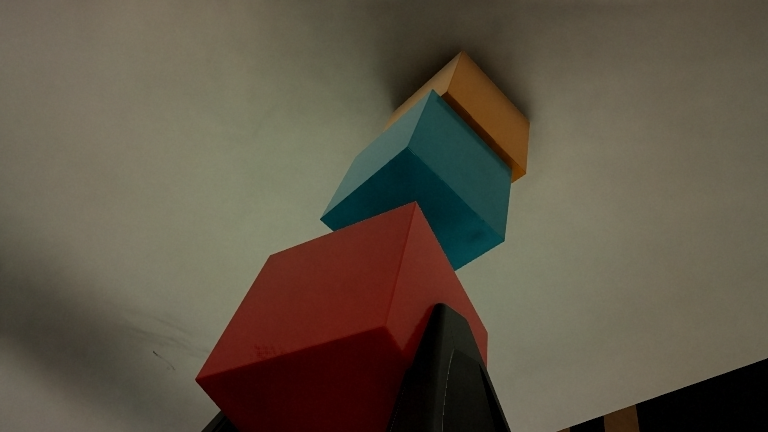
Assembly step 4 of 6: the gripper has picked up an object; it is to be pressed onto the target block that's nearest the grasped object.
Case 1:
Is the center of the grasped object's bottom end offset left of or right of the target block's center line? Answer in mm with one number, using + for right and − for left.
-2

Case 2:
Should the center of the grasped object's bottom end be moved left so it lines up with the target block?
No

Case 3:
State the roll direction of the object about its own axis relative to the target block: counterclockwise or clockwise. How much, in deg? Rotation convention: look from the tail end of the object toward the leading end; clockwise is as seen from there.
18 degrees clockwise

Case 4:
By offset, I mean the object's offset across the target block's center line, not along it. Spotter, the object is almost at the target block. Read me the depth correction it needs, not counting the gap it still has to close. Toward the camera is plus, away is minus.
-6 mm

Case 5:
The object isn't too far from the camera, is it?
No, it isn't.

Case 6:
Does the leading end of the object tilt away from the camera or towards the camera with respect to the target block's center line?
Away

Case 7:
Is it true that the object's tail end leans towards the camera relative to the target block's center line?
Yes

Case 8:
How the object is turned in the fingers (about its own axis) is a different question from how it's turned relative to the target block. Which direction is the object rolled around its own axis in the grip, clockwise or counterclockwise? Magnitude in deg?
2 degrees clockwise

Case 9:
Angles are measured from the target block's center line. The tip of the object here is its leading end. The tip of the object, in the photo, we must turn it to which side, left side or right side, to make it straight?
right

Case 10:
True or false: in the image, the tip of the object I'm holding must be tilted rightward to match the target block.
True
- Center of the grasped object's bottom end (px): (379, 294)
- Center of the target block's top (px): (408, 230)
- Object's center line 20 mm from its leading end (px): (362, 353)
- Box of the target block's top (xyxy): [318, 145, 506, 299]
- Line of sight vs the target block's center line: 39 degrees
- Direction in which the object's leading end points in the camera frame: [0.17, -0.51, 0.84]
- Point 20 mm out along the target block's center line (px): (393, 274)
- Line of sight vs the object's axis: 40 degrees
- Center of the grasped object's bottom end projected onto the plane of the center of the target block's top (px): (408, 213)
